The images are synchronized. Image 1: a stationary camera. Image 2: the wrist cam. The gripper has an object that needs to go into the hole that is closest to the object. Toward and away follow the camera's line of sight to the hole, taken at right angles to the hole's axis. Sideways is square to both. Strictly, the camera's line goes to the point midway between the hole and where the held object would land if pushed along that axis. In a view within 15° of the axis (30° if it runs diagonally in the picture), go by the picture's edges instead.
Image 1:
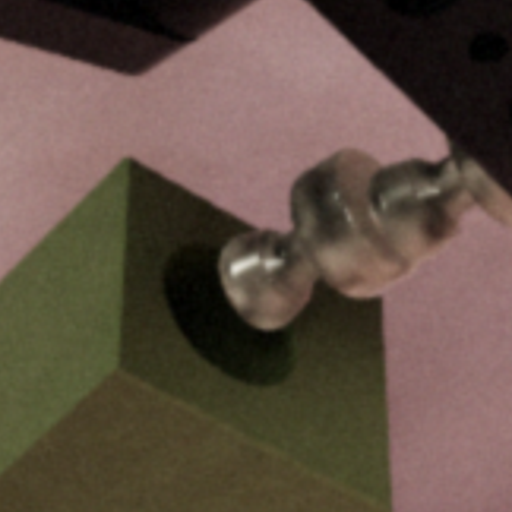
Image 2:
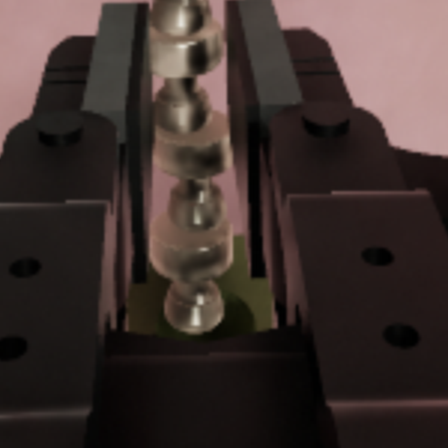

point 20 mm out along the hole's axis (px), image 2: [203, 229]
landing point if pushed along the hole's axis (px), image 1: [232, 300]
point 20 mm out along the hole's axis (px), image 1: [370, 188]
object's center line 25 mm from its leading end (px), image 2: [188, 174]
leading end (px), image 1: [242, 291]
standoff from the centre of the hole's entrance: 1.5 mm
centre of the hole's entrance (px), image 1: [231, 313]
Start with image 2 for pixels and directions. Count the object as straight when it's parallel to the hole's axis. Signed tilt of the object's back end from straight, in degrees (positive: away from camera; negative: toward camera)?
+12°
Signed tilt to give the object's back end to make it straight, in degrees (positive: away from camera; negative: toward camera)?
-12°
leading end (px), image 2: [194, 319]
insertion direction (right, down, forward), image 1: [-0.59, 0.56, 0.58]
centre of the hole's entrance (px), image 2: [206, 326]
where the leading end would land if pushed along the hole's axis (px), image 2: [194, 326]
